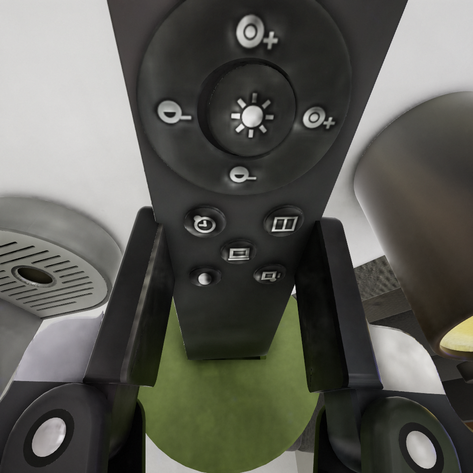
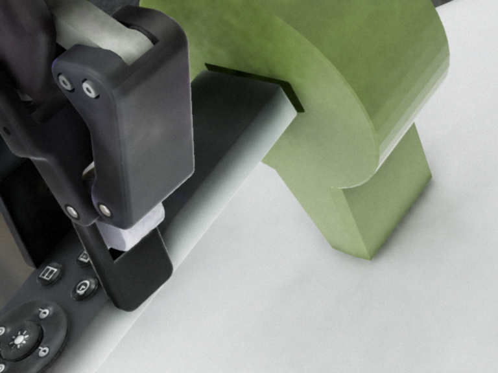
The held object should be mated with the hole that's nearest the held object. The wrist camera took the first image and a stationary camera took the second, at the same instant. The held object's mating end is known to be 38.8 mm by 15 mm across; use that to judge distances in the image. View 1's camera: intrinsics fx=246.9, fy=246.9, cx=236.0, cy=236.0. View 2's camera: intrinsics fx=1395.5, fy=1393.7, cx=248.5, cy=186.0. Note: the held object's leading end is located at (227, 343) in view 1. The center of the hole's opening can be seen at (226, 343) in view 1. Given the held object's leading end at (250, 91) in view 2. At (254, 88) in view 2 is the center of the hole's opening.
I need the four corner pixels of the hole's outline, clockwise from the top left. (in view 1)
(189, 328), (263, 328), (266, 359), (186, 360)
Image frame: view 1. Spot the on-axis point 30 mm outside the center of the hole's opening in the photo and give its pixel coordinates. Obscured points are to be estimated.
(228, 316)
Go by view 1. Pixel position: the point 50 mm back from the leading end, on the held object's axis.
(231, 287)
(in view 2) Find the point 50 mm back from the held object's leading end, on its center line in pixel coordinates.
(160, 203)
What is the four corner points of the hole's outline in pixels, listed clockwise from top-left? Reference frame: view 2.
(203, 62), (289, 81), (307, 115), (222, 94)
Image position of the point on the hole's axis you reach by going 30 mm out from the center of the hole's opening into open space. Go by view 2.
(201, 153)
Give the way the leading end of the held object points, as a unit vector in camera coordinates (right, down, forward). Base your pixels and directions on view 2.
[0.58, -0.74, 0.36]
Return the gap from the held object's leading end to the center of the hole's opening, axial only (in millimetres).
2 mm
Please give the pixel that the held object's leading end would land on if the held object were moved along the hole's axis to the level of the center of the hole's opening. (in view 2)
(253, 87)
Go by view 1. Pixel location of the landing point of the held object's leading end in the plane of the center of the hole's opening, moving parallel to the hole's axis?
(227, 344)
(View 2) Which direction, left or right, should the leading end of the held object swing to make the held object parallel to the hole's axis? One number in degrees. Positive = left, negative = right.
-1
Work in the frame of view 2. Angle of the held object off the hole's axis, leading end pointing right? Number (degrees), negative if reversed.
-1
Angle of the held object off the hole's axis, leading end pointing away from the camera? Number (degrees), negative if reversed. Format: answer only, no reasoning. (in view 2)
-1
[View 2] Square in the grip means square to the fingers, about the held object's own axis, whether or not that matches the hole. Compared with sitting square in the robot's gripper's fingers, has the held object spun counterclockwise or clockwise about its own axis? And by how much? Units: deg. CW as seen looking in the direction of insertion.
counterclockwise, 5°
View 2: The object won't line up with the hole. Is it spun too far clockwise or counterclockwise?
It's spun 3° too far counterclockwise.
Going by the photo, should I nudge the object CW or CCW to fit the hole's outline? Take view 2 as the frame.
Nudge it 3° CW.
